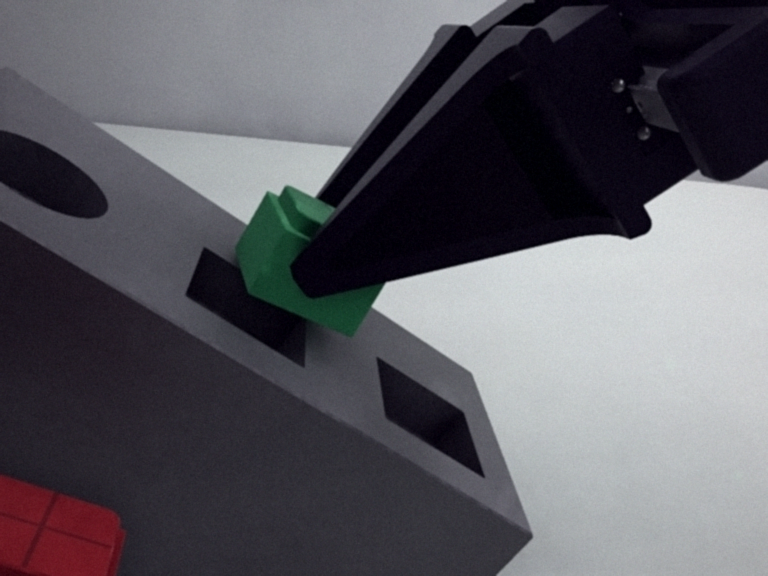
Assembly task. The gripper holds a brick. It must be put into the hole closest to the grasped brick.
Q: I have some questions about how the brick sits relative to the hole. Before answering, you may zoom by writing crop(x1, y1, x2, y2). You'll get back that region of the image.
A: crop(100, 130, 410, 440)
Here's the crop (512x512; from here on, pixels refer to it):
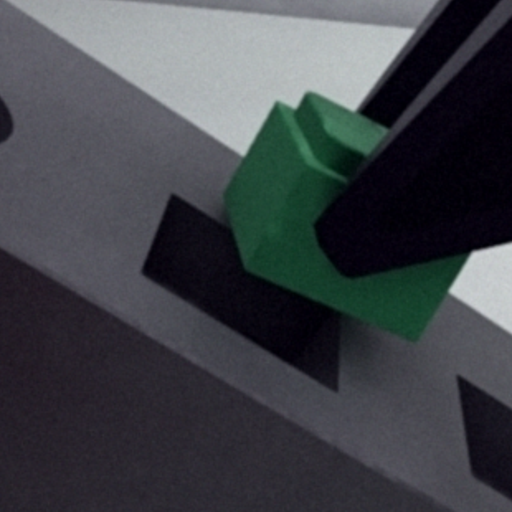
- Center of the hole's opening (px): (250, 287)
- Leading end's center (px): (316, 266)
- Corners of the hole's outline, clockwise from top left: (171, 191), (340, 299), (338, 394), (139, 273)
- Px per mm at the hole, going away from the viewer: 2.4
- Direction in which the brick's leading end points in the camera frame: [-0.52, 0.83, 0.23]
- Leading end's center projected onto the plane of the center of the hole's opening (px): (303, 284)

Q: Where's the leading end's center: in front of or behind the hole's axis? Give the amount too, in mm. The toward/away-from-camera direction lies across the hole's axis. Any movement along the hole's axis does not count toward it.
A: Behind, 15.2 mm

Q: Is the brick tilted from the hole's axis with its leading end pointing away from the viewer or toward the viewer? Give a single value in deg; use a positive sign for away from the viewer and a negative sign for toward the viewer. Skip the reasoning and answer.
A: -3

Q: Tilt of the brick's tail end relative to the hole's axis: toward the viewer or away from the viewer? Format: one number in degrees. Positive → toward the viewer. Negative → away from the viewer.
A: -3

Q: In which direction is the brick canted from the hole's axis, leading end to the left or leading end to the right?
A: Right

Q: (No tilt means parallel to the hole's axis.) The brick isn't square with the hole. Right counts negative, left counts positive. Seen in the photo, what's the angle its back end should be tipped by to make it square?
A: -6°

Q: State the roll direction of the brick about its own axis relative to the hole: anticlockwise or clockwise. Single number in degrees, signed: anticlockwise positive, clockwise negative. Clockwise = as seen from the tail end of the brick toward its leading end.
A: 11

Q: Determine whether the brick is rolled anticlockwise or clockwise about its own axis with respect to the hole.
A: Anticlockwise
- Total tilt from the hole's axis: 7 degrees
